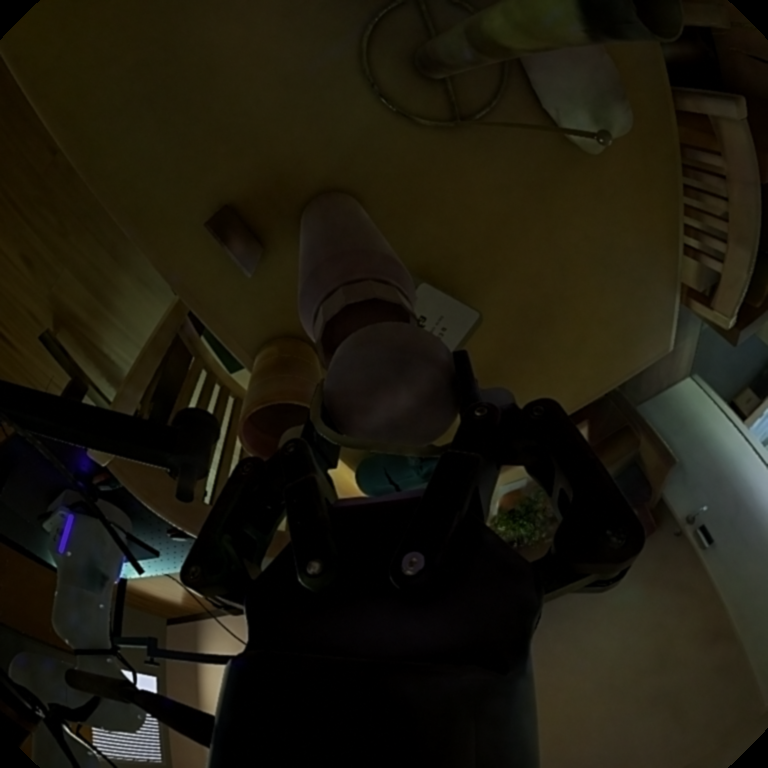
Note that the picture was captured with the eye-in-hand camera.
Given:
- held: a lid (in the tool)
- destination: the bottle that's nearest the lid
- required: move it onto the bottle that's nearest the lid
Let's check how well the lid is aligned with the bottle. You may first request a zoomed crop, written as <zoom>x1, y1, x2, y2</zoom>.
<zoom>270, 260, 570, 560</zoom>
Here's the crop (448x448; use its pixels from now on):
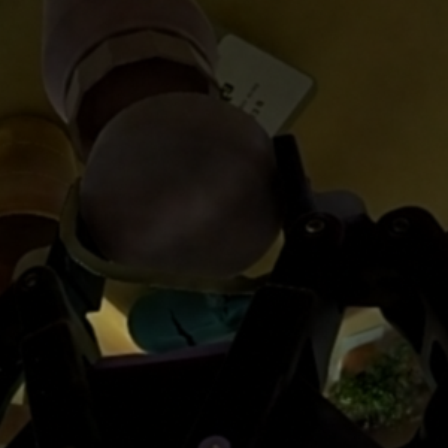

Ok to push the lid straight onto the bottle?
Not yet. Tilt the lid's rear end 13 deg right and 9 deg away from the camera, pivoting on its leading end. Shift the lid 5.3 mm left and 8.6 mm toward the camera. Then guide it straight on.

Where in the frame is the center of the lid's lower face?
(184, 179)

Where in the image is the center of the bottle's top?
(149, 125)

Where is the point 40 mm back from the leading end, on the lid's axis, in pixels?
(178, 270)

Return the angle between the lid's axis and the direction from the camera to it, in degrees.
34 deg

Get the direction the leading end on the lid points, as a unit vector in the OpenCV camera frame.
[0.06, -0.57, 0.82]

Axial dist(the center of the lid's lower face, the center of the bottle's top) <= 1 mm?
no

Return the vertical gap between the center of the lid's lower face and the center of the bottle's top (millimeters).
21.0 mm

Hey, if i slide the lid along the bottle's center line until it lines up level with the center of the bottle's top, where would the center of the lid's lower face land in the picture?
(171, 140)
